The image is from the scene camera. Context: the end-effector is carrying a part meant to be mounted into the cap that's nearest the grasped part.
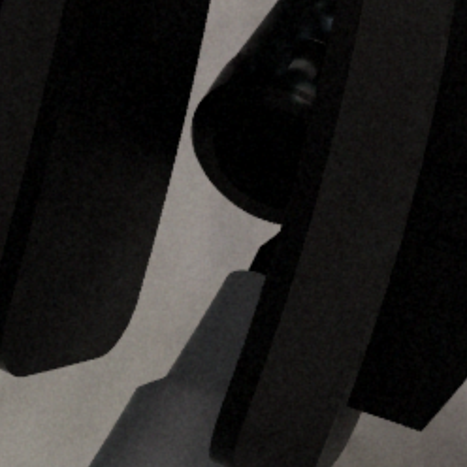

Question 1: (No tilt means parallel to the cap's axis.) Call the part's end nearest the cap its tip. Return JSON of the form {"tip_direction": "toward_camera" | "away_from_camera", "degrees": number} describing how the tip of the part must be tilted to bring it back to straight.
{"tip_direction": "away_from_camera", "degrees": 8}
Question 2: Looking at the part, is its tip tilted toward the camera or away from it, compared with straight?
toward
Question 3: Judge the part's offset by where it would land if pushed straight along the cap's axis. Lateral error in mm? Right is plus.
4.4 mm
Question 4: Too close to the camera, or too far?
Too far.
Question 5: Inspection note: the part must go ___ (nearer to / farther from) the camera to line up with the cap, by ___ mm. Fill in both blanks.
Nearer to, 6.5 mm
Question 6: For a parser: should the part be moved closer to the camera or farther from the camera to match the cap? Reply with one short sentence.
It should be moved closer to the camera.
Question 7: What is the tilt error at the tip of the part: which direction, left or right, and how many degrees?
Left, 3°
